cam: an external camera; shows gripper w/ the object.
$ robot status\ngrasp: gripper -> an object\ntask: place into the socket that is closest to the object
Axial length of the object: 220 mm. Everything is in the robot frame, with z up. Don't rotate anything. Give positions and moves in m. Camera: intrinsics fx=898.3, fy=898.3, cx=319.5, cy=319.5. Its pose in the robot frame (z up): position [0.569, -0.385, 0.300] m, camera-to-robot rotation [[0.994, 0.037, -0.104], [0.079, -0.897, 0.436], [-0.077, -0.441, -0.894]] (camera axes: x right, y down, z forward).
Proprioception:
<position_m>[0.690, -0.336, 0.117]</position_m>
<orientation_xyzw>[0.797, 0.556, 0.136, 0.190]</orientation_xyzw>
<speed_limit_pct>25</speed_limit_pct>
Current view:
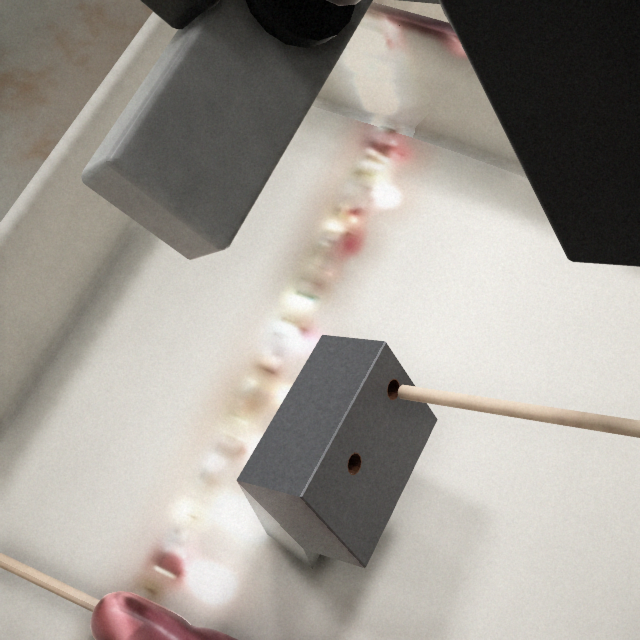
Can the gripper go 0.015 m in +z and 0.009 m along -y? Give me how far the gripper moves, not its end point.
[0.000, -0.009, 0.015]
